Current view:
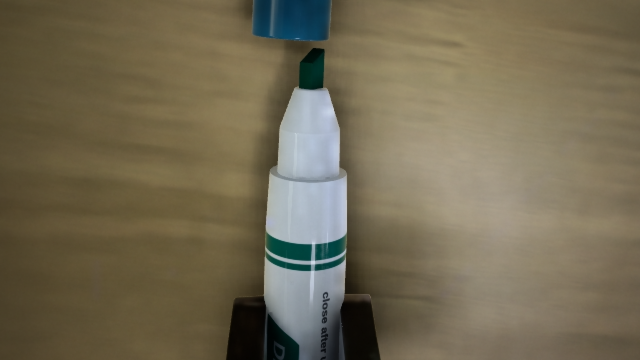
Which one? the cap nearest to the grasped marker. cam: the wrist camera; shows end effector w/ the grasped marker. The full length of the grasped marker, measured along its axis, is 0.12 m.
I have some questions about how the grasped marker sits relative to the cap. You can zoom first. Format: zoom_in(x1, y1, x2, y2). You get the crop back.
zoom_in(230, 0, 420, 190)
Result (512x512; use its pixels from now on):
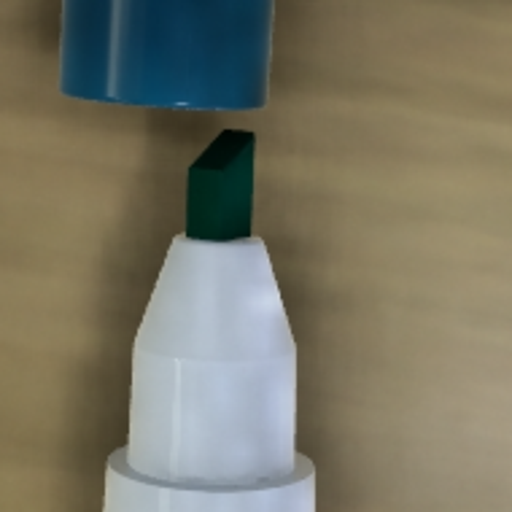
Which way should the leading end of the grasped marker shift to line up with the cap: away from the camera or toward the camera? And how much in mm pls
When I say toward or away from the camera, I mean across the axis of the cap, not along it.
Hard to tell from this view: somewhere between 7.0 mm toward and 7.0 mm away. A closer look or another angle would help.
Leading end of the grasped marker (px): [229, 130]
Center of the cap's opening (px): [163, 101]
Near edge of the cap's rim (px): [160, 106]
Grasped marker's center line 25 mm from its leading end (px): [217, 465]
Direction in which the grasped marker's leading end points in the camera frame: [0.04, -0.96, -0.28]
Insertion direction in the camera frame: [0.07, -0.96, -0.28]
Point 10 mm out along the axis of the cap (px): [155, 243]
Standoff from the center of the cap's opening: 1.8 mm
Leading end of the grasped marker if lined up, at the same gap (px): [161, 127]
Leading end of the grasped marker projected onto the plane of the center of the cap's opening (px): [230, 104]
